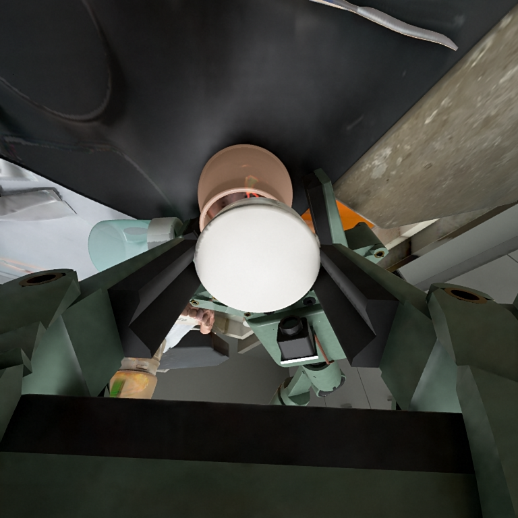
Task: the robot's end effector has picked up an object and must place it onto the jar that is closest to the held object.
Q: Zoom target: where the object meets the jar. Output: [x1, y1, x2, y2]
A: [140, 170, 340, 370]
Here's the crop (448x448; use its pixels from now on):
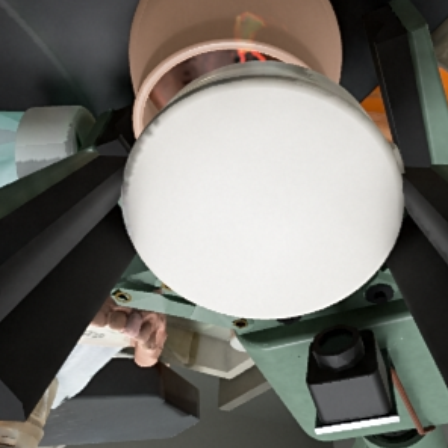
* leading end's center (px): x=264, y=179
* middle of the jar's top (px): x=235, y=135
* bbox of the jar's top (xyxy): [131, 40, 334, 202]
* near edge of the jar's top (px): x=231, y=38
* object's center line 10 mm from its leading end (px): x=262, y=200
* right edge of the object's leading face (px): x=381, y=181
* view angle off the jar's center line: 37.7°
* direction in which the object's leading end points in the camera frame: [0.02, -0.50, 0.86]
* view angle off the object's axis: 27.6°
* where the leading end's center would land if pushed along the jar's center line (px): x=262, y=151
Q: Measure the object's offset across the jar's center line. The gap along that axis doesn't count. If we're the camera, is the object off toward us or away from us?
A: away from us
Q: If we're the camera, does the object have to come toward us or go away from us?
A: toward us
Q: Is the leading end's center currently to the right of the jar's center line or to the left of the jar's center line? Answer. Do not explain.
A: right
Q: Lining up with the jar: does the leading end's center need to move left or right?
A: left
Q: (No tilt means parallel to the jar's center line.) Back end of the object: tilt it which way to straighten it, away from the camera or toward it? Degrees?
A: Away from the camera, 15.9°
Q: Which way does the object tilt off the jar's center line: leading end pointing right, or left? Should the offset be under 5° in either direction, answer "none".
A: none
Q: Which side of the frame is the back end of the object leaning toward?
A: Left
